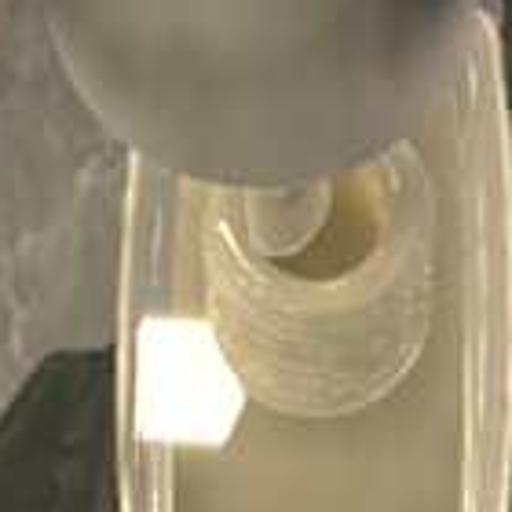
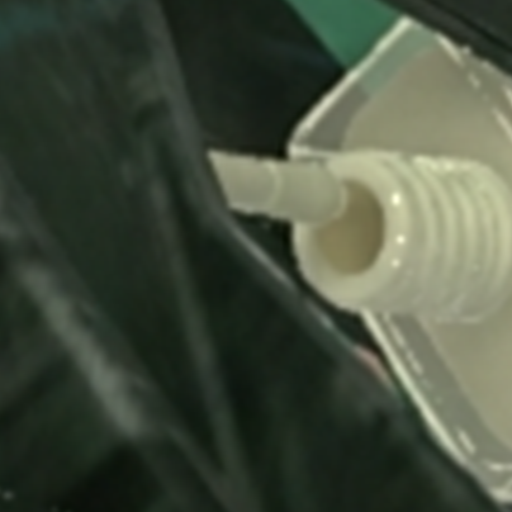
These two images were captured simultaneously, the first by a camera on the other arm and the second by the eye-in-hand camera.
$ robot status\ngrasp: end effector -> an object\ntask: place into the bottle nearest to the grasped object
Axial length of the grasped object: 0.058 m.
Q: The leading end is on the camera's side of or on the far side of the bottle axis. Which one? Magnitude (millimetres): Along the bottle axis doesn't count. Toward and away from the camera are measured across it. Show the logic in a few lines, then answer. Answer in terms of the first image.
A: The first image: leading end at (291, 232), bottle at (317, 209)
The second image: leading end at (337, 198), bottle at (347, 227)
Let g be the gap along the axis, d the offset away from the first image's camera, and s the offset to the right in the first image
s ≈ -1.3 mm
In the first image it looks -1.0 mm out along the axis: 0.31 g + 0.95 d + 0.02 s = -1.0
In the second image it looks 1.1 mm out along the axis: 0.59 g - 0.63 d + 0.51 s = 1.1
Solving: g = 1.4 mm, d = -1.5 mm
So: 1.5 mm to the camera's side
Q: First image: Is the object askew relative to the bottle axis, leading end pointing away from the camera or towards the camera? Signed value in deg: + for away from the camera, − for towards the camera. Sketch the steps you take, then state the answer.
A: If it were straight, the object would be seen about 18° from end-on
It's seen about 19° from end-on
Its rear end leans 19 - 18 = 1° away from the camera, so its leading end points towards the camera
So: -1
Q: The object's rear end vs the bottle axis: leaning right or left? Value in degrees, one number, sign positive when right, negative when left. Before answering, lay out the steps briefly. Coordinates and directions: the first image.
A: Leading end at (291, 232)
20 mm back along its center line: (272, 64)
If it were straight, that would be at (276, 76)
The difference has a component of 3.2 px left
At about 25.79 px/mm, that's 3.2 / 25.79 = 0.1 mm
Its rear end leans asin(0.1 / 20) = 0° that way
So: 0
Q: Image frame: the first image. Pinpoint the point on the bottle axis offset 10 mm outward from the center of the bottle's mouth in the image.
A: (313, 138)
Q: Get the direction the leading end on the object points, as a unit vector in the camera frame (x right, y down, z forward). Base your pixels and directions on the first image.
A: [0.01, 0.26, 0.97]
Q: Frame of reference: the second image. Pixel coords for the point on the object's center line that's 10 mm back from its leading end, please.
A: (257, 185)
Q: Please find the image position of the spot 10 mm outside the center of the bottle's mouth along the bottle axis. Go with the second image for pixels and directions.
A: (265, 213)
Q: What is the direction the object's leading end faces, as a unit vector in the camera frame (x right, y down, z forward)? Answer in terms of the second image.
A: [0.57, 0.23, 0.79]
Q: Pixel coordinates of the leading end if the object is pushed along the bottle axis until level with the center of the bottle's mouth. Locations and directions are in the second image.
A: (348, 200)
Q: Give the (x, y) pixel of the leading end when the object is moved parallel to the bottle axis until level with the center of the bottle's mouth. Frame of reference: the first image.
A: (292, 241)
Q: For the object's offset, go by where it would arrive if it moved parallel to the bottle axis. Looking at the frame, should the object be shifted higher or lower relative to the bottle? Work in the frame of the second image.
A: Lower
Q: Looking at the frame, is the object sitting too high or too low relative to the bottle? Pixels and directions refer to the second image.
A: Too high
